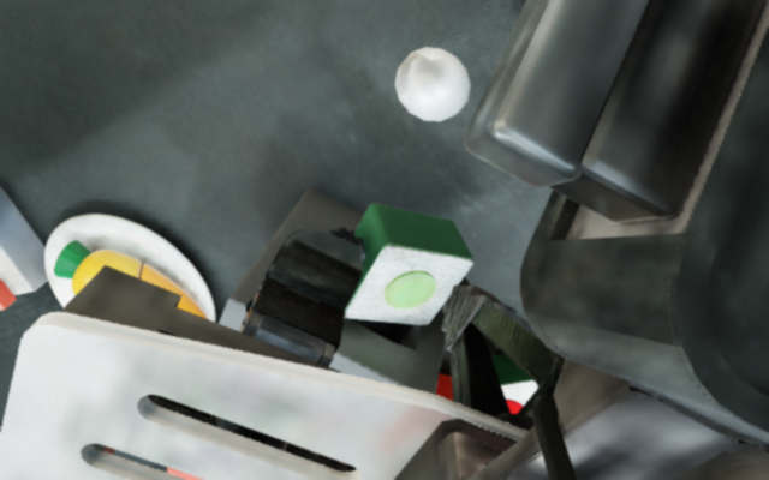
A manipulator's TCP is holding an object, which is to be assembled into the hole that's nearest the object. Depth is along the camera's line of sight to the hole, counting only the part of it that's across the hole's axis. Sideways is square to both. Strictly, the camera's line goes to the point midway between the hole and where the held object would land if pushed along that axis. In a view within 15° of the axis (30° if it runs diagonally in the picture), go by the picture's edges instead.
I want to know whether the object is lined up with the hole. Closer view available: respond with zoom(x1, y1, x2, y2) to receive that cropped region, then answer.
zoom(290, 220, 470, 400)
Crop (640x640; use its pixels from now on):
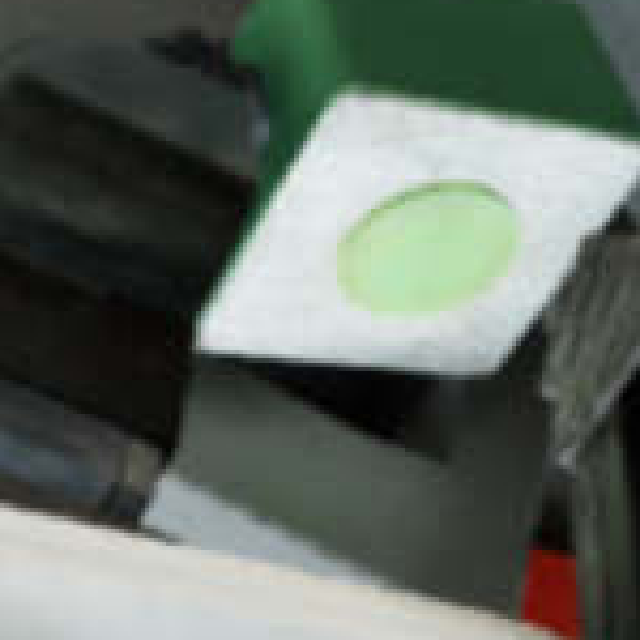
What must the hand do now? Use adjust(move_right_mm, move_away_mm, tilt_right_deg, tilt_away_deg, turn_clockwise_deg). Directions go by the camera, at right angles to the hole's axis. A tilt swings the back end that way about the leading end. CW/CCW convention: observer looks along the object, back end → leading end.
adjust(-0.2, 0.1, 0, -1, 30)
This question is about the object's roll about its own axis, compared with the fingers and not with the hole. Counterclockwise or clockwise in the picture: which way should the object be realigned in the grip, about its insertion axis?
clockwise
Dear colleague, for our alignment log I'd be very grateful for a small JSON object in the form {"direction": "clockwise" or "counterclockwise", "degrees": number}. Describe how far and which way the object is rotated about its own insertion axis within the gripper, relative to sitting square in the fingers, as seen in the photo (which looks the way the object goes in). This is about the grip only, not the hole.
{"direction": "counterclockwise", "degrees": 23}
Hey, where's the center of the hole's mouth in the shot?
(302, 309)
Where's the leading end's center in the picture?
(317, 289)
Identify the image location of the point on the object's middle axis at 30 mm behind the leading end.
(444, 93)
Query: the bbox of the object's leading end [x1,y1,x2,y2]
[142, 196, 490, 380]
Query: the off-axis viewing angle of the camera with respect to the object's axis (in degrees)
51 degrees
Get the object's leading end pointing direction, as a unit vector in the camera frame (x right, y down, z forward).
[-0.43, 0.72, 0.55]
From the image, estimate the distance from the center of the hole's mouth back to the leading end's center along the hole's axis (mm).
3.6 mm
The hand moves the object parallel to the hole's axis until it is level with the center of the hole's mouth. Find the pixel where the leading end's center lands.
(303, 310)
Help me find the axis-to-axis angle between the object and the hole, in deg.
1 degree
